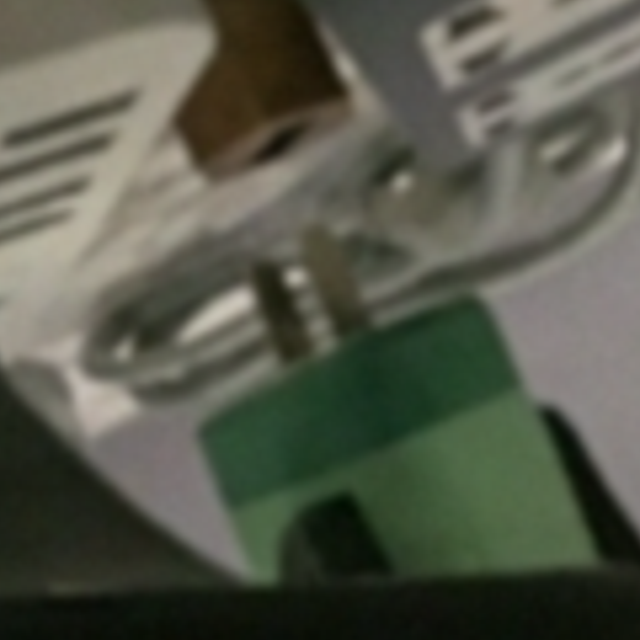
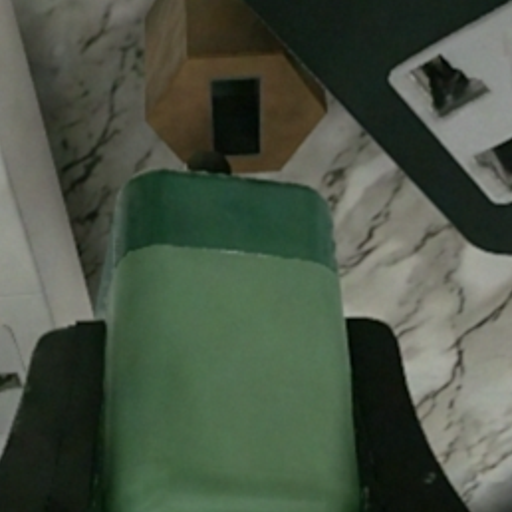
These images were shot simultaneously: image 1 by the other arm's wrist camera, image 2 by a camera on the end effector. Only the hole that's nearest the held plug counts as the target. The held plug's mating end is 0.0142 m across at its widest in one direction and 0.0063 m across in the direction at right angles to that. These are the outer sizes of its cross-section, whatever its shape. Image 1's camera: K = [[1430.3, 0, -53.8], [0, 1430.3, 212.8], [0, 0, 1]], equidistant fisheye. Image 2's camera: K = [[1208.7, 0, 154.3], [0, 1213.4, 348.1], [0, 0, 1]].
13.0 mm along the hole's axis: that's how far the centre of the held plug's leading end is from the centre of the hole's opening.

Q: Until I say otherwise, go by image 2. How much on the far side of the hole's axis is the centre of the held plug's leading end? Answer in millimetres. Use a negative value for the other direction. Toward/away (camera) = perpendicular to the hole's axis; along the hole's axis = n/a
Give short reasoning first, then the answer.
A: Image 2: leading end at (198, 185), hole at (236, 118)
Image 1: leading end at (282, 243), hole at (279, 143)
Let g be the gap along the axis, d the offset away from image 2's camera, and s the offset to the right in image 2
s ≈ -5.8 mm
In image 2 it looks 8.9 mm out along the axis: 0.68 g + 0.73 d + 0.02 s = 8.9
In image 1 it looks 12.2 mm out along the axis: 0.98 g + 0.19 d + 0.1 s = 12.2
Solving: g = 13.0 mm, d = 0.2 mm
=> 0.2
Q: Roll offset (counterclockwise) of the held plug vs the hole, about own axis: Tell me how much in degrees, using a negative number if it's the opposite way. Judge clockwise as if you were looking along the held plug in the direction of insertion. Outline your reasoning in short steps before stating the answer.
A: Across its leading end, its midline runs from (180, 183) to (217, 188)
Matched to the hole, that would run from (180, 186) to (217, 185)
So it's rolled about 13° clockwise
=> -13
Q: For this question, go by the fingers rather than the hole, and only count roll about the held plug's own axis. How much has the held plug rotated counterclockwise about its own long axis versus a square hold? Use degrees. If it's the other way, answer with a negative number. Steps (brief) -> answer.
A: Across its leading end, its midline runs from (180, 183) to (217, 188)
Square in the fingers, that would run from (180, 186) to (217, 185)
So it's rolled about 11° clockwise
=> -11
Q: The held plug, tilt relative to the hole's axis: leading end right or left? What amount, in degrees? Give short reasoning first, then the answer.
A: Leading end at (198, 185)
30 mm back along its center line: (203, 359)
If it were straight, that would be at (204, 358)
The difference has a component of 1.9 px left
At about 7.93 px/mm, that's 1.9 / 7.93 = 0.2 mm
Its tail end leans asin(0.2 / 30) = 0° that way
=> 0°
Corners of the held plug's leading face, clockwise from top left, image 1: (239, 267), (297, 228), (327, 219), (268, 258)
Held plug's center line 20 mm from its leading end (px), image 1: (342, 383)
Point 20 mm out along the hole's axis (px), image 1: (340, 277)
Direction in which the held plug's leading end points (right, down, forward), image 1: [-0.35, -0.90, 0.26]
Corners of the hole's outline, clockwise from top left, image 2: (211, 80), (260, 78), (259, 154), (213, 156)
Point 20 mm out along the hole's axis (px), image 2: (242, 219)
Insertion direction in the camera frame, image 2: [0.00, -0.80, 0.60]
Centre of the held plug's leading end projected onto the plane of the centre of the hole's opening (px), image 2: (196, 121)
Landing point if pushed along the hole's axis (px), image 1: (242, 156)
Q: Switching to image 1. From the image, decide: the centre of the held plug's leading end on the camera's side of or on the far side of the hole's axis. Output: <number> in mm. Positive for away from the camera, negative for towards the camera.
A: -2.5
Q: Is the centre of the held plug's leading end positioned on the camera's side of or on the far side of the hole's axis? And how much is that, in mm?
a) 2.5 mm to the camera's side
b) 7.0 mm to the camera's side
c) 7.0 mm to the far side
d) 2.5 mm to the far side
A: a
